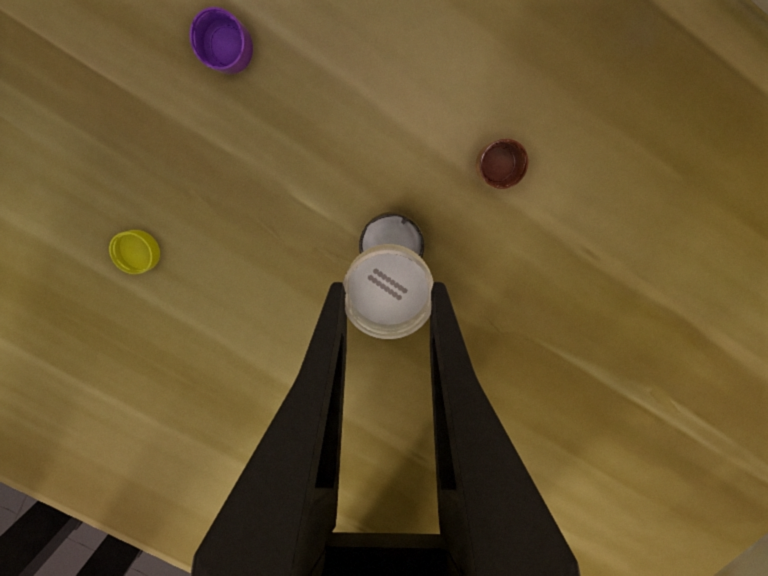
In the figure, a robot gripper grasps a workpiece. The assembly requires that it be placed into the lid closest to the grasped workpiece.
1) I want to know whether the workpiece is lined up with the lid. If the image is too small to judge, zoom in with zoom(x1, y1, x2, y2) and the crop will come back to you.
zoom(290, 160, 530, 400)
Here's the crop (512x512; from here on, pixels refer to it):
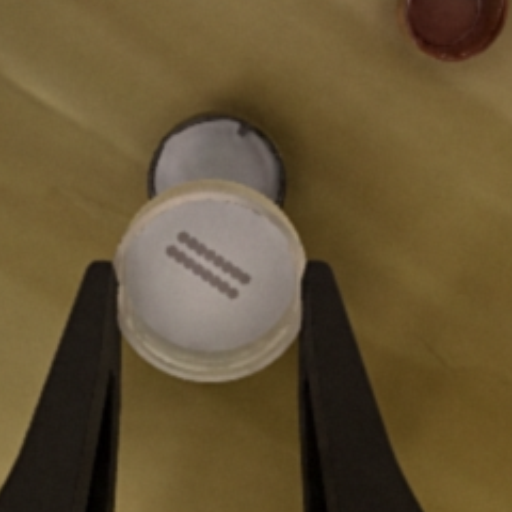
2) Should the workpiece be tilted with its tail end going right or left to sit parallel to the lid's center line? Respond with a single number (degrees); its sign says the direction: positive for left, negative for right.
0.3
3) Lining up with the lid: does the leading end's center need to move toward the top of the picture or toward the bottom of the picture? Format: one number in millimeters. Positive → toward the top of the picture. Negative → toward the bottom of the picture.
-13.3
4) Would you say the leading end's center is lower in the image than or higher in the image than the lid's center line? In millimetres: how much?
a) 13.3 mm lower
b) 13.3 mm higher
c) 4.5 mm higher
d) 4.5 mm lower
b
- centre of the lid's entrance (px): (216,185)
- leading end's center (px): (210,269)
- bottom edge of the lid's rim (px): (216,249)
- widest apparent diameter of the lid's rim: 132 px
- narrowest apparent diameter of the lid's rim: 129 px
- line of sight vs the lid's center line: 11.7 degrees
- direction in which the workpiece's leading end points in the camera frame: [0.03, -0.30, 0.95]
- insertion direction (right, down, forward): [0.04, -0.30, 0.95]
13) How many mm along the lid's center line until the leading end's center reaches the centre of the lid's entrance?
Can't tell exactly from nearly end-on: roughly 115 to 144 mm. A side view would help.
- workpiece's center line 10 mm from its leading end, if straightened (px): (209,288)
